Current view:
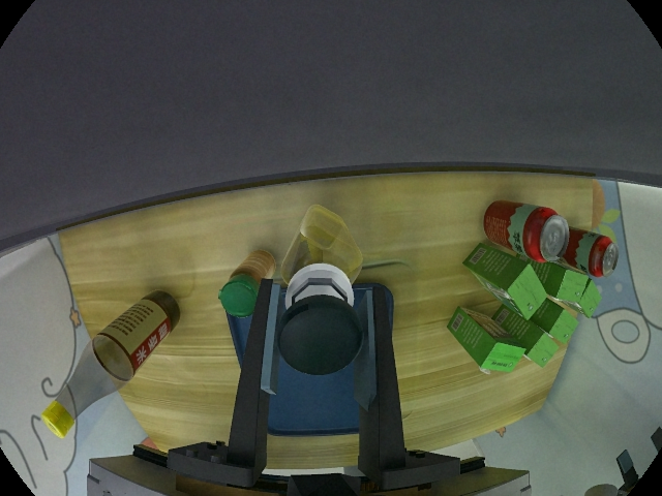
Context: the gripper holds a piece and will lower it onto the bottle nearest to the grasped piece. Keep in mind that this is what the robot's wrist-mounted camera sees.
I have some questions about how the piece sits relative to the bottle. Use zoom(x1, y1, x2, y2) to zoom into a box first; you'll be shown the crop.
zoom(230, 250, 390, 410)
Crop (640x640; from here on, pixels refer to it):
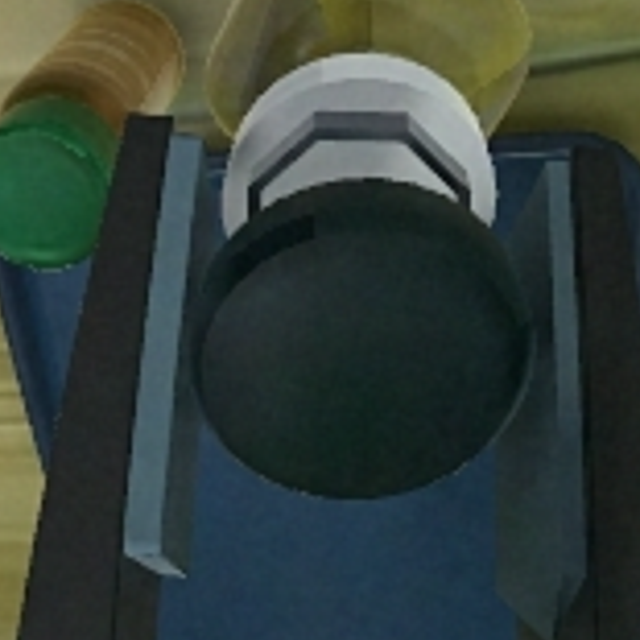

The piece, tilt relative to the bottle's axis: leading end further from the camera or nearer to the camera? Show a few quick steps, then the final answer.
Leading end at (359, 328)
10 mm back along its center line: (362, 380)
If it were straight, that would be at (359, 389)
The difference has a component of 7.8 px nearer to the camera
At about 9.01 px/mm, that's 7.8 / 9.01 = 0.9 mm
Its back end leans asin(0.9 / 10) = 5° that way, so its leading end points further from the camera
Final answer: Further

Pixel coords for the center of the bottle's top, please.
(358, 231)

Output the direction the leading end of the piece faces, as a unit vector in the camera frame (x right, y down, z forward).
[-0.06, -0.17, 0.98]

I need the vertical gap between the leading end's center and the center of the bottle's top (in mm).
20.5

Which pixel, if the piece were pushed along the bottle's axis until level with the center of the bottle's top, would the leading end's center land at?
(359, 231)
